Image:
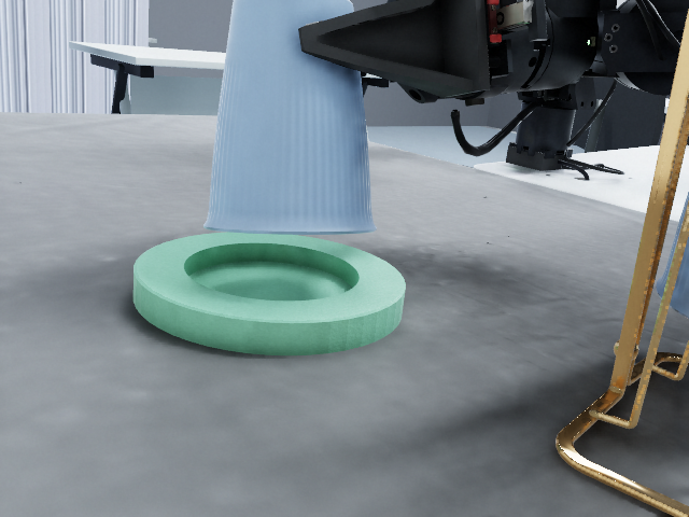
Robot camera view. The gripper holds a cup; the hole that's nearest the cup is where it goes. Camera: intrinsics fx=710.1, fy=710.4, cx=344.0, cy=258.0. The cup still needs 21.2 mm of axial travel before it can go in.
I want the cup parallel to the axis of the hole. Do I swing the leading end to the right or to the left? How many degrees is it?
4 deg left
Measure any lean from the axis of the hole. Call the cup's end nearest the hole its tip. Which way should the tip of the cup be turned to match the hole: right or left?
Left
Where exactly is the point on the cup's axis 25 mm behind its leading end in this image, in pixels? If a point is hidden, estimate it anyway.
[291, 178]
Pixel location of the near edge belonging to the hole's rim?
[269, 300]
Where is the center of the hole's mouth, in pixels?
[272, 268]
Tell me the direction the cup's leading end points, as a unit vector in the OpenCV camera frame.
[-0.01, 0.99, 0.10]
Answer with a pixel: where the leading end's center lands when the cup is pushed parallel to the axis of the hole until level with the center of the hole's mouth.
[287, 270]
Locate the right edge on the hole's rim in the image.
[358, 275]
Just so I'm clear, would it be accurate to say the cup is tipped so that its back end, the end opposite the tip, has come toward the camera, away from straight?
No
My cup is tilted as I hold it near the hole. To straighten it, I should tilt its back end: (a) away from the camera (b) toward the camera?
b
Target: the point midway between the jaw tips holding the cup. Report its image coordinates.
[265, 55]
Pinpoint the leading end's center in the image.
[290, 229]
